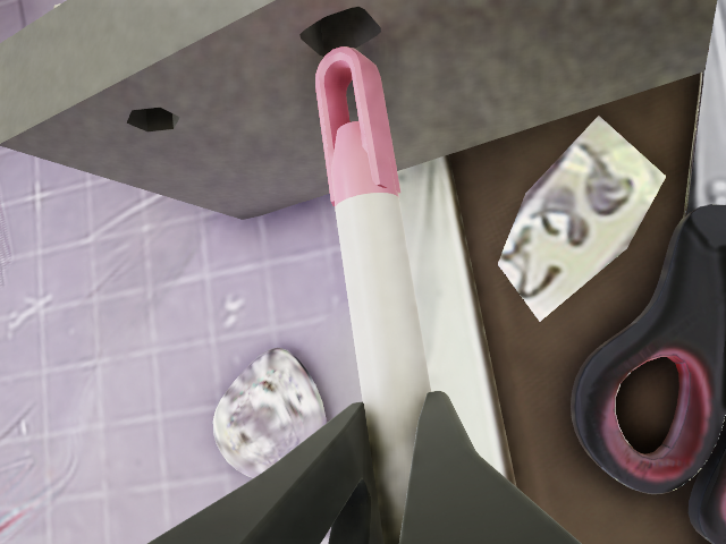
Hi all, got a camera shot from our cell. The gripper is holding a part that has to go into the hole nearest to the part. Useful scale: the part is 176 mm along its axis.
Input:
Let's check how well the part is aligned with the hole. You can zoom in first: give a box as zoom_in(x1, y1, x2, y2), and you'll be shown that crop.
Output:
zoom_in(140, 0, 500, 360)
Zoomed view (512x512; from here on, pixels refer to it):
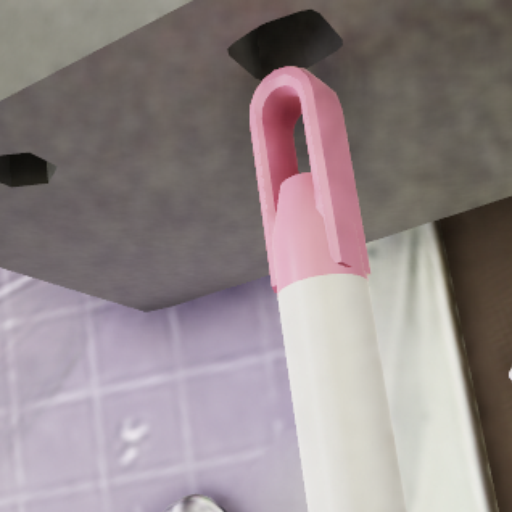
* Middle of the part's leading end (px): (290, 78)
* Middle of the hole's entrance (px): (285, 47)
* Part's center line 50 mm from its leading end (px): (341, 409)
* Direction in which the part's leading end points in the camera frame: [-0.15, -0.97, 0.20]
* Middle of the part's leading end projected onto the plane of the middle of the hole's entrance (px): (287, 59)

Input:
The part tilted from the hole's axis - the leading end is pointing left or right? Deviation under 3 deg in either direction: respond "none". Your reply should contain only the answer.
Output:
none

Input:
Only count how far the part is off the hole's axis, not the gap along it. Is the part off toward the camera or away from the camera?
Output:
away from the camera
